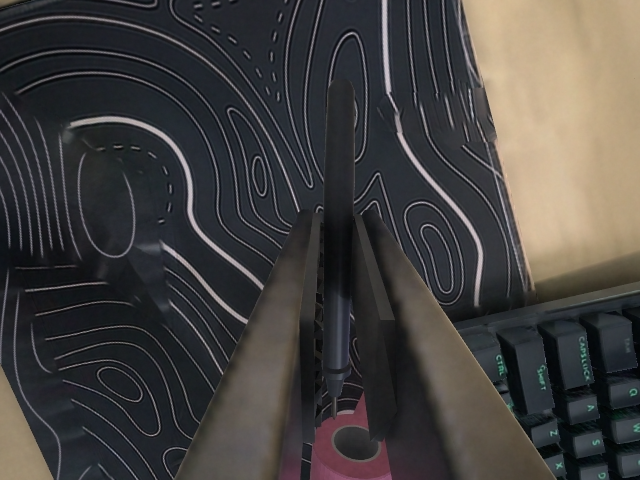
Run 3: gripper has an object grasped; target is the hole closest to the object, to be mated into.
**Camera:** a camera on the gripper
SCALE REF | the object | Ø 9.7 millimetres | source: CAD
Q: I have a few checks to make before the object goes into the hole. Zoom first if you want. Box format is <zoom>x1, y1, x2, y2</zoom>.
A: <zoom>190, 250, 420, 480</zoom>
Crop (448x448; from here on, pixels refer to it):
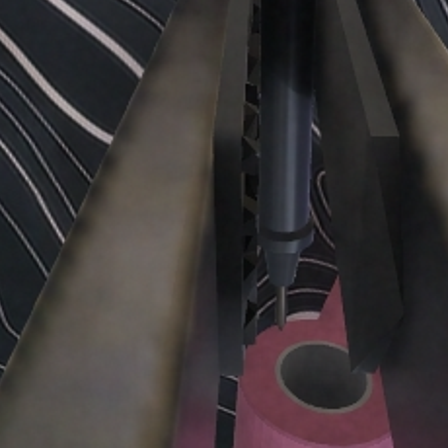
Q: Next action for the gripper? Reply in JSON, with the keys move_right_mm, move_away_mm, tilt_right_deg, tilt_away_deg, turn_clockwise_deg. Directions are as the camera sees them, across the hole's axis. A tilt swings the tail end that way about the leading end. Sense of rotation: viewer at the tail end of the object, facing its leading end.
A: {"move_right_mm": 7.8, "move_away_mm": 8.9, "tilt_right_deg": 3, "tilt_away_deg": 6, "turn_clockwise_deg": 0}
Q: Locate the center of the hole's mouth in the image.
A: (323,374)
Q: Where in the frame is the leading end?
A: (280,331)
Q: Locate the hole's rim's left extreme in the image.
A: (280,367)
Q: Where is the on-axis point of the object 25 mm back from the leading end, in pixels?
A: (283,193)
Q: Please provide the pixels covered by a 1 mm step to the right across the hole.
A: 5.7
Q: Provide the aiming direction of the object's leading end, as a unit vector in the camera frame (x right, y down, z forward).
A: [-0.01, 0.98, 0.21]
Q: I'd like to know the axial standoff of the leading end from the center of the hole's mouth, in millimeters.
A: 13.3
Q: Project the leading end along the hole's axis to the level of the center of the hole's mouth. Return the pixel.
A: (274,405)
